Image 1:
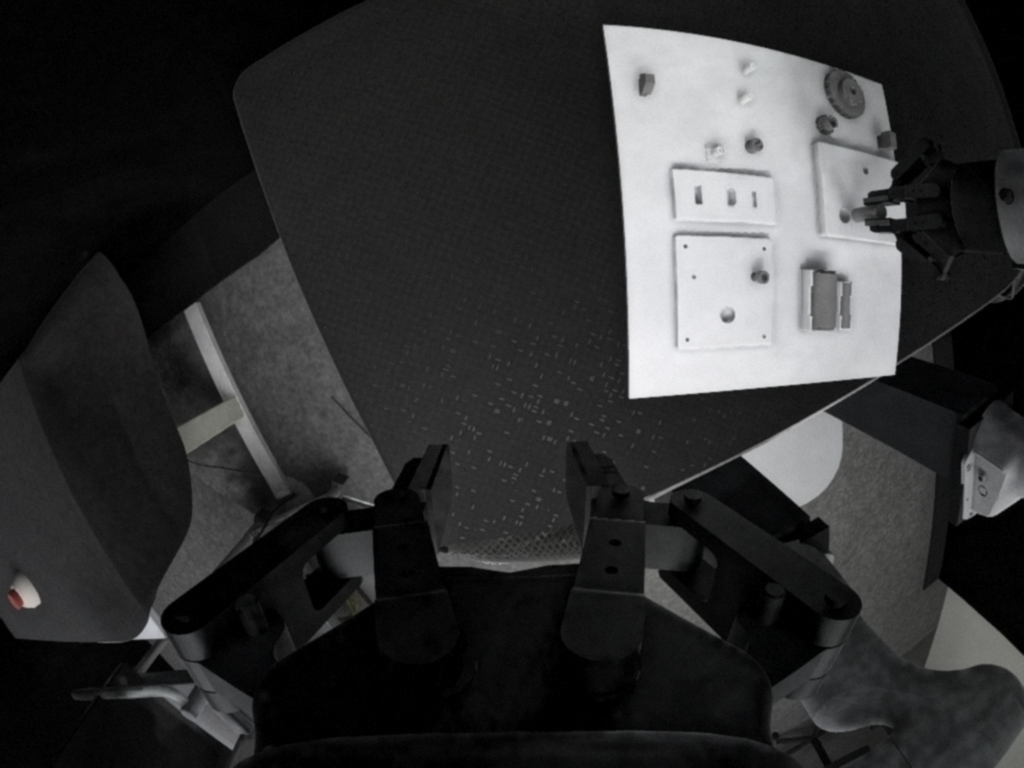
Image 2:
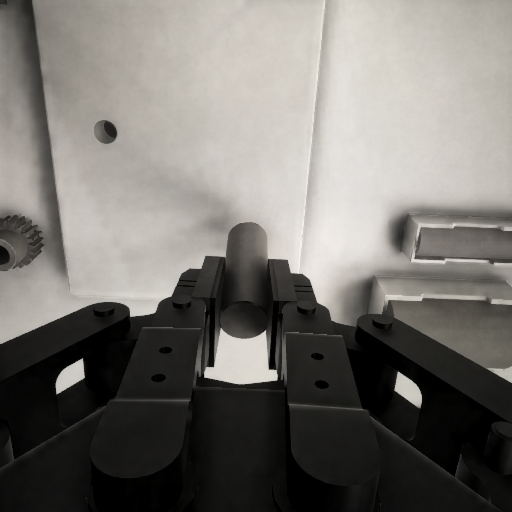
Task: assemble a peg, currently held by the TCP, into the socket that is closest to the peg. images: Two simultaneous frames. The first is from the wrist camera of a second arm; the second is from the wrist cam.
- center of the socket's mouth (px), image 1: [844, 215]
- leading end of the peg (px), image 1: [856, 215]
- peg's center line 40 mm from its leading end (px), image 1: [876, 212]
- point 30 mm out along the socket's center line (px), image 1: [862, 214]
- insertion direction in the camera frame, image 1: [-0.02, -0.25, 0.97]
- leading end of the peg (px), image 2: [247, 238]
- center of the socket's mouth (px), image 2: [247, 240]
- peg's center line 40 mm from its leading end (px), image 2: [244, 302]
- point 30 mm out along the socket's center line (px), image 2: [246, 269]
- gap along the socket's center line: 14.0 mm
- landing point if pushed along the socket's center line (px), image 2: [247, 227]
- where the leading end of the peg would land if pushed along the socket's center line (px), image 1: [848, 216]
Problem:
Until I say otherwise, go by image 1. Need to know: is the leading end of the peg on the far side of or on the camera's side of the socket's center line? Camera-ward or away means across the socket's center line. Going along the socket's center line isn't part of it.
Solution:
far side
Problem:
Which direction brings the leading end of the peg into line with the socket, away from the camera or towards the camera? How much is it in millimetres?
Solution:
towards, 6.1 mm
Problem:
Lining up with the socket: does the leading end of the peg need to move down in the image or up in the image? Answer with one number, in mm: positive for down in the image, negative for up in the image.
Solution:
-0.9
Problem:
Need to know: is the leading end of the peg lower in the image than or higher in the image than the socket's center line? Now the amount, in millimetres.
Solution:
lower, 0.9 mm
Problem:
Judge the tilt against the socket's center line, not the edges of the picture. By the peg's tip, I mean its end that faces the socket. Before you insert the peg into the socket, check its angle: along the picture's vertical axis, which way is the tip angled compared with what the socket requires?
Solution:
Down
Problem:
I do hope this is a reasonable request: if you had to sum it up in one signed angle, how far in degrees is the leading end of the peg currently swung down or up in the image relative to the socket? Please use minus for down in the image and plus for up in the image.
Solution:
-2°
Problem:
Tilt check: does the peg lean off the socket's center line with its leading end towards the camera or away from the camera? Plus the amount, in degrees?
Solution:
away, 10°
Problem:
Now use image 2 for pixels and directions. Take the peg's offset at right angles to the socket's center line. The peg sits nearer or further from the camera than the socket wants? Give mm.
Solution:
Nearer, 6.1 mm.
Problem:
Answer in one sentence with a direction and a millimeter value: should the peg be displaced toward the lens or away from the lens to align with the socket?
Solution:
It should be displaced 6.1 mm away from the lens.
